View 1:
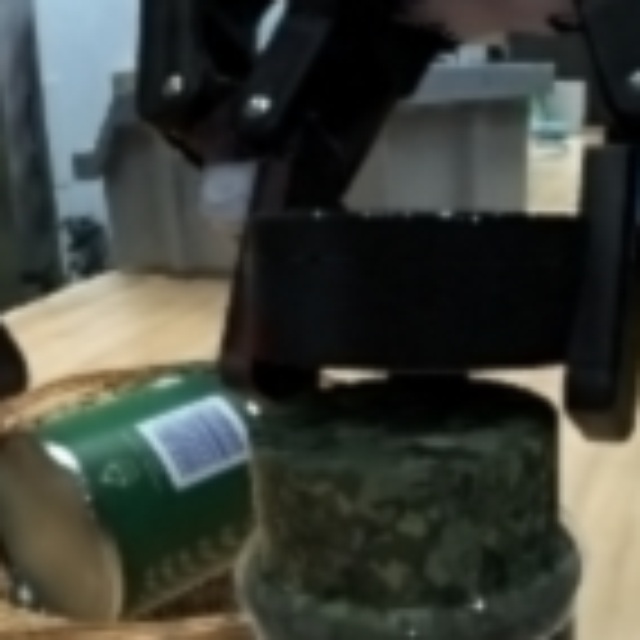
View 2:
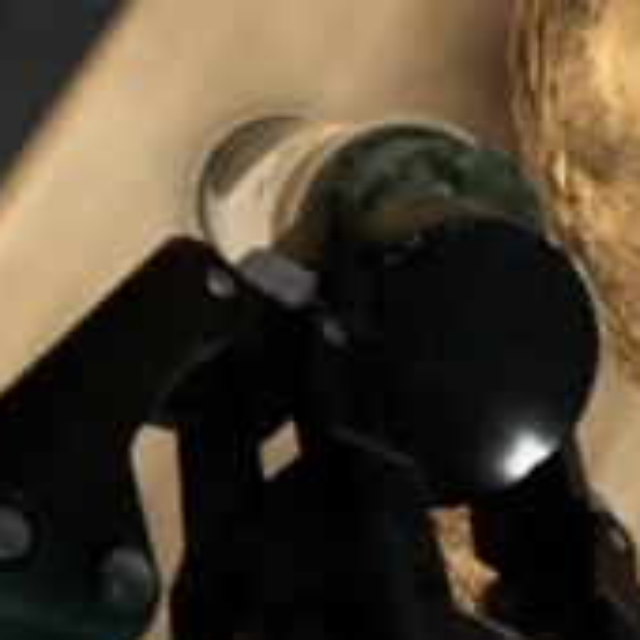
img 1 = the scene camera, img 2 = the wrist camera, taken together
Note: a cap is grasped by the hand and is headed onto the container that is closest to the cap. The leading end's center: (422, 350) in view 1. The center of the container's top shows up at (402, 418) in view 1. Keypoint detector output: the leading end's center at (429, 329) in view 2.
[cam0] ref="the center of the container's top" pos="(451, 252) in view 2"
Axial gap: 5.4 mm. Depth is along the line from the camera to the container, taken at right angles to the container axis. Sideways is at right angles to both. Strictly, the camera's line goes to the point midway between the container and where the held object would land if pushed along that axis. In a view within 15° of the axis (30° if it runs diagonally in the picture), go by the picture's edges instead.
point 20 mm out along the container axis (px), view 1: (393, 268)
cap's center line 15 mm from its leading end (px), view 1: (422, 244)
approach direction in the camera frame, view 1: [0.04, 0.93, 0.36]
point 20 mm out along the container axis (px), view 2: (500, 267)
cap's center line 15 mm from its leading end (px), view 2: (457, 358)
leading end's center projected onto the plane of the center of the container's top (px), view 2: (417, 323)
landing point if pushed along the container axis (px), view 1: (424, 386)
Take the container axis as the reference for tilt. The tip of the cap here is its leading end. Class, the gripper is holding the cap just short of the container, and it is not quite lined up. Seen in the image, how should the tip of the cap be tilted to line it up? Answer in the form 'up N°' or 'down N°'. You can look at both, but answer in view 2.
down 9°
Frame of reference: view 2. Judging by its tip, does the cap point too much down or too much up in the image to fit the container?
up
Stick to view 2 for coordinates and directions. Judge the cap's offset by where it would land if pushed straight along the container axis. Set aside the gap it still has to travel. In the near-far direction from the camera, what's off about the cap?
It's too near the camera.
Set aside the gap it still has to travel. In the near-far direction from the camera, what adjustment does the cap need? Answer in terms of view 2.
Move it farther from the camera.
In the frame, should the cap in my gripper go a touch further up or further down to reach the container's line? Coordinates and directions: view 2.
up
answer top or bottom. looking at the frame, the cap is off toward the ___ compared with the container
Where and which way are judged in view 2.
bottom
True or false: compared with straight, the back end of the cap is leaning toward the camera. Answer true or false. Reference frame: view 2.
true
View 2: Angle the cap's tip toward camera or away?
toward
